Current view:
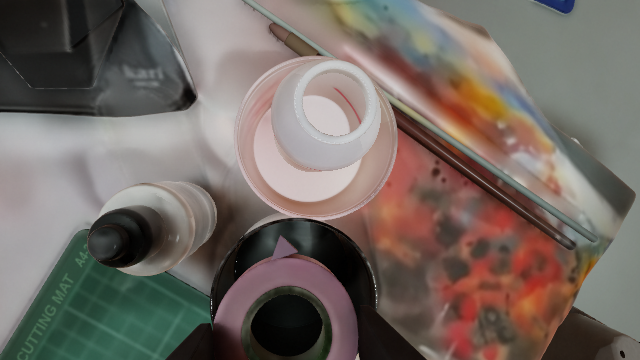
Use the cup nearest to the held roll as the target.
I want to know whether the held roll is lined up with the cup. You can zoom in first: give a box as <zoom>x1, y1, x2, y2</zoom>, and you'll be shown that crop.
<zoom>130, 0, 490, 360</zoom>
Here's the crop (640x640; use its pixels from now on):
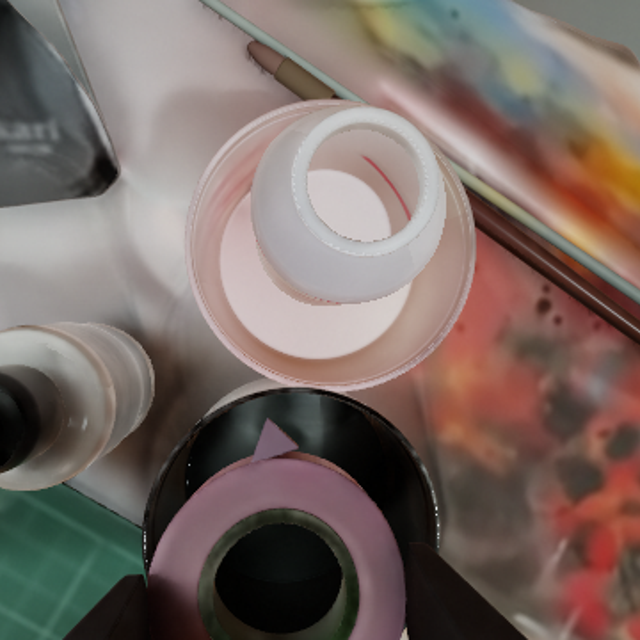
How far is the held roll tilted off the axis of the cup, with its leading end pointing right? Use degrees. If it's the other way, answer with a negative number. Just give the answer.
1
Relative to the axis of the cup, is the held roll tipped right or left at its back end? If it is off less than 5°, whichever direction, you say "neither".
neither
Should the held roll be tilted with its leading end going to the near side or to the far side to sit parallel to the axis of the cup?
Near side
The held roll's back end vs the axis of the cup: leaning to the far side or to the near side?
Near side
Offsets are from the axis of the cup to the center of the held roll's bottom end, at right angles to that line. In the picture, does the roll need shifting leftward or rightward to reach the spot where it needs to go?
It needs shifting rightward.
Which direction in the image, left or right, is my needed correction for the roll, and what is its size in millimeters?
Right, 3.7 mm
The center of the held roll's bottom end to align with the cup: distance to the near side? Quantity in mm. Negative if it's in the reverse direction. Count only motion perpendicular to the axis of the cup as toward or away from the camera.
-1.7
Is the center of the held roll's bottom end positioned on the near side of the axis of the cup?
Yes
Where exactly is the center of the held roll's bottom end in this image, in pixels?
x=278, y=566
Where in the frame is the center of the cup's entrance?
x=294, y=536
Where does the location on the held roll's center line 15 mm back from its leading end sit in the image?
x=277, y=584
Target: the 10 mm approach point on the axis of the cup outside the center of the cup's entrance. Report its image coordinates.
x=296, y=552
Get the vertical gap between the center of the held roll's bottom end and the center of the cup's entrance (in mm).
21.2 mm
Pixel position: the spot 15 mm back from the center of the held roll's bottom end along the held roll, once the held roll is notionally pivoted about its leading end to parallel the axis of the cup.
x=280, y=599
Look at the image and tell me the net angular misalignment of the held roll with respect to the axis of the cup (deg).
10°
